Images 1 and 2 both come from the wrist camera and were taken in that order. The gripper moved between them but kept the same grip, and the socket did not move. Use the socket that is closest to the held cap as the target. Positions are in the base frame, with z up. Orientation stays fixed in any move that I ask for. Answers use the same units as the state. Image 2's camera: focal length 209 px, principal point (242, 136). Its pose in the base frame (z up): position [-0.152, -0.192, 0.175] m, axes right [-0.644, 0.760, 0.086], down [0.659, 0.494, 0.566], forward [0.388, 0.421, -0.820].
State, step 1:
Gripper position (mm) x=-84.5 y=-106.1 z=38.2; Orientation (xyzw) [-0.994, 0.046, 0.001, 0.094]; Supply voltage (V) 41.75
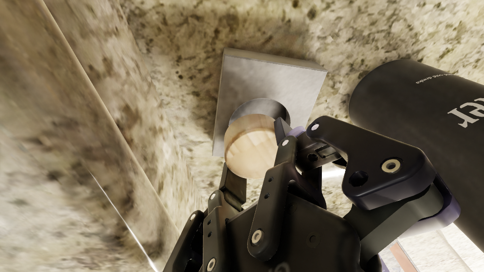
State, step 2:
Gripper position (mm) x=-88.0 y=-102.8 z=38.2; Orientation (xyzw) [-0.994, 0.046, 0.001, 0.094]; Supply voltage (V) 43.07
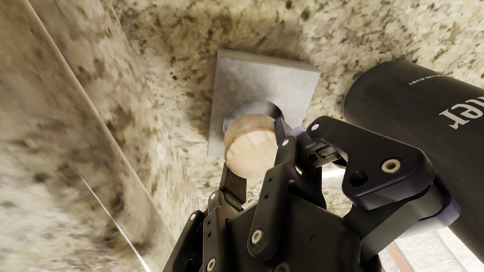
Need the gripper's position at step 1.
x=-84.5 y=-106.1 z=38.2

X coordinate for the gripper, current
-88.0 mm
